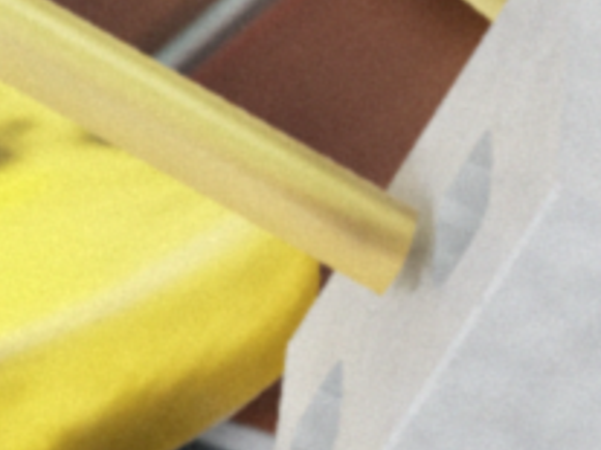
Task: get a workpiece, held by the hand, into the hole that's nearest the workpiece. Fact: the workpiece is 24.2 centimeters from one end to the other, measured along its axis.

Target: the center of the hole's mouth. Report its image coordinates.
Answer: [462, 209]
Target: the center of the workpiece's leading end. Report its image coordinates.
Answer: [399, 252]
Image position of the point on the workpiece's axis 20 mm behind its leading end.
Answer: [186, 132]
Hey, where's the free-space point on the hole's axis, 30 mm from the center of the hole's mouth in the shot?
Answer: [131, 56]
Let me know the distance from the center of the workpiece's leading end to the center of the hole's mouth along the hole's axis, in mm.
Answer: 2 mm
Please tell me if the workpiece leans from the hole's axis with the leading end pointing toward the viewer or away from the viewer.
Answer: toward
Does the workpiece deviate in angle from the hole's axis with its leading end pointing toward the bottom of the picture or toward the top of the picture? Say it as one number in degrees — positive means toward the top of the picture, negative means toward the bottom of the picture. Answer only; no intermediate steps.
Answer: -5
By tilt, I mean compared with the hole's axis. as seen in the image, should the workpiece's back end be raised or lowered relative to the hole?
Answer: it should be lowered.
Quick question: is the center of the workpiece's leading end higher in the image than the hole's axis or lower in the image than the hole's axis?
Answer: lower
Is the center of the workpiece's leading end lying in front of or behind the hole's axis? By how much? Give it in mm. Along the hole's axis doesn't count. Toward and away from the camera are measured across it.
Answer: behind, 5 mm
